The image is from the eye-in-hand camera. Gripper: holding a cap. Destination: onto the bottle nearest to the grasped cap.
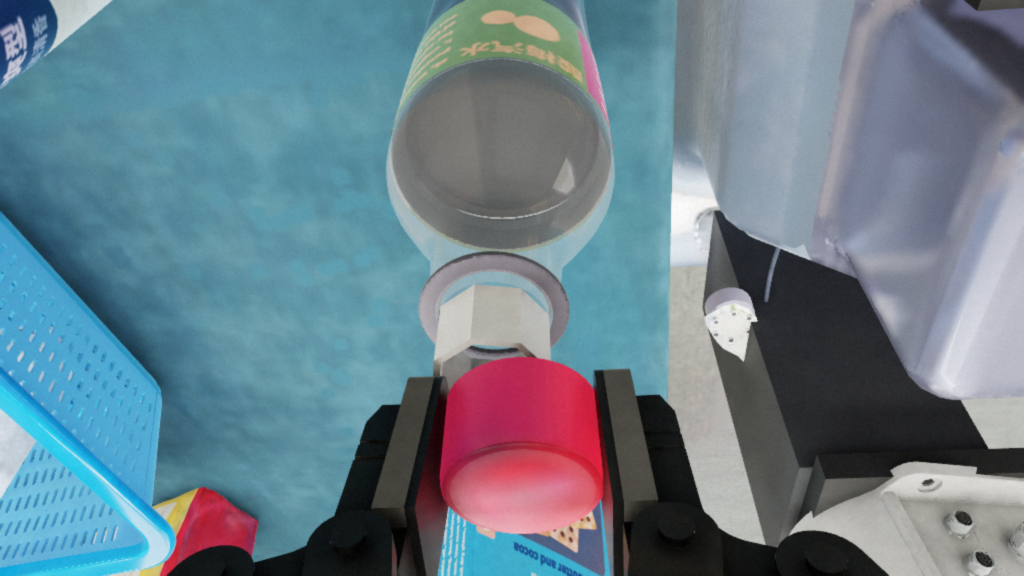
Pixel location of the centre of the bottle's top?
(490, 382)

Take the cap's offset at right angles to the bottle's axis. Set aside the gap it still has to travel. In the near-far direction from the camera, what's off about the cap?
It's too far from the camera.

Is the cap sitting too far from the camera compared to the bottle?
Yes

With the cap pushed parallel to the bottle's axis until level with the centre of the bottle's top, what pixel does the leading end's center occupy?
(521, 395)

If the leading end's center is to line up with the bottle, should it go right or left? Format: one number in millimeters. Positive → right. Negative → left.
-6

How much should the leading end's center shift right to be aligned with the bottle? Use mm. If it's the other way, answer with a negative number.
-6

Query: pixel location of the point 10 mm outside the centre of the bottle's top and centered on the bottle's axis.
(488, 421)

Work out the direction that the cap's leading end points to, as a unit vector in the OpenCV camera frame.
[0.00, -0.66, 0.75]

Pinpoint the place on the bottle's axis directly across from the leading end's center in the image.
(490, 396)

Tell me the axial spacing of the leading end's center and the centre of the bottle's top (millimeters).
4 mm

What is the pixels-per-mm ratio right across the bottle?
5.1

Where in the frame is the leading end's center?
(521, 409)

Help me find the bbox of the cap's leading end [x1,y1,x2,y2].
[445, 357, 597, 455]

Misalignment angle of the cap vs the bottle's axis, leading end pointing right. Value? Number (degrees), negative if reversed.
-1

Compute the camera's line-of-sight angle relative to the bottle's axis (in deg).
47°
